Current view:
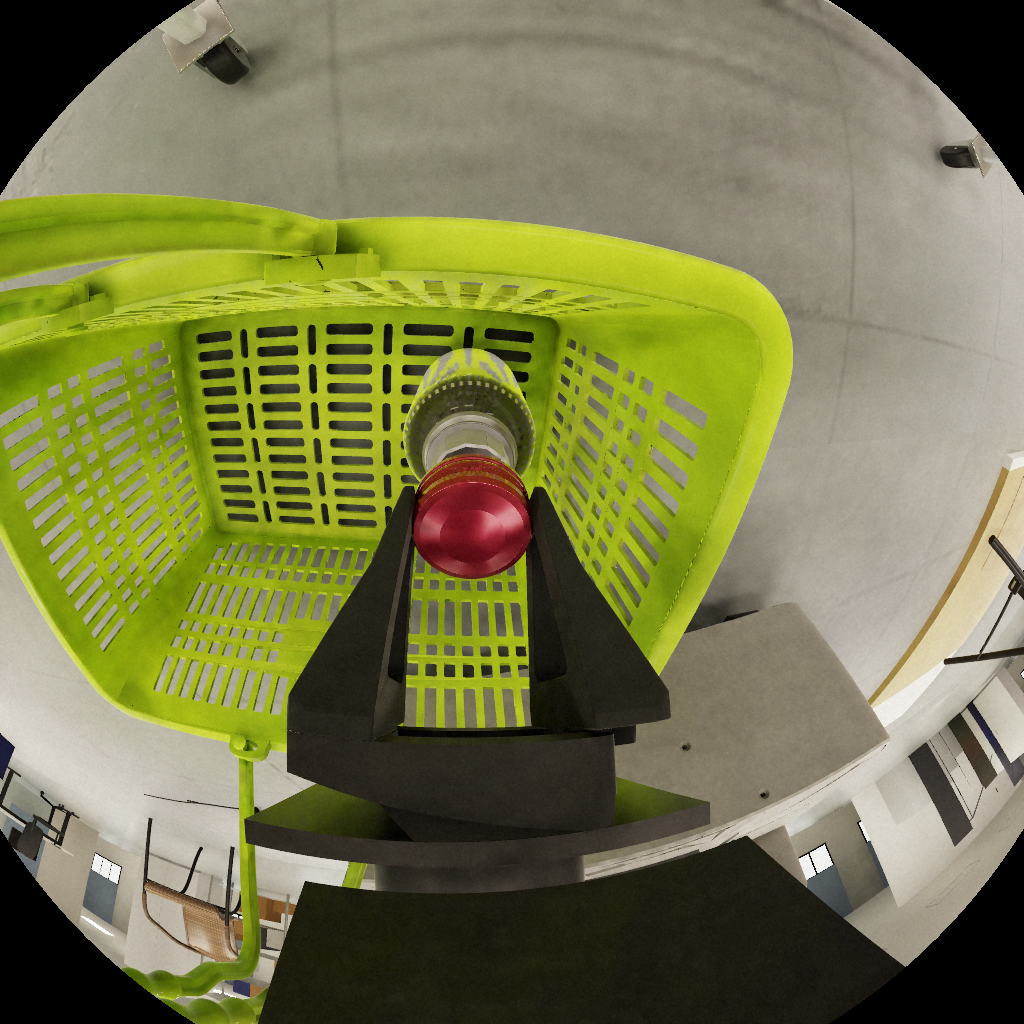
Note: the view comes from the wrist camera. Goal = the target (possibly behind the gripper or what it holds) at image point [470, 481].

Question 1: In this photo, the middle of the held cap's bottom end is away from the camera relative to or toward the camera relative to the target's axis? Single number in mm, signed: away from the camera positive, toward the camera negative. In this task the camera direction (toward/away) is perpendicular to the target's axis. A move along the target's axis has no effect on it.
-4.6
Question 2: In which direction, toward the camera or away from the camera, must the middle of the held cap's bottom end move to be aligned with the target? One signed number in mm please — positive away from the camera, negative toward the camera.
4.6
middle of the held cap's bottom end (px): [471, 503]
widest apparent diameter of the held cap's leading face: 112 px
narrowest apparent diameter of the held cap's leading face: 96 px
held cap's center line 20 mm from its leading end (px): [472, 537]
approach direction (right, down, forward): [-0.11, -0.53, 0.84]
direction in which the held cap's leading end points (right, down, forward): [-0.11, -0.54, 0.84]
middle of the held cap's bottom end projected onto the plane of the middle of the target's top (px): [469, 471]
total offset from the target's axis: 4.6 mm
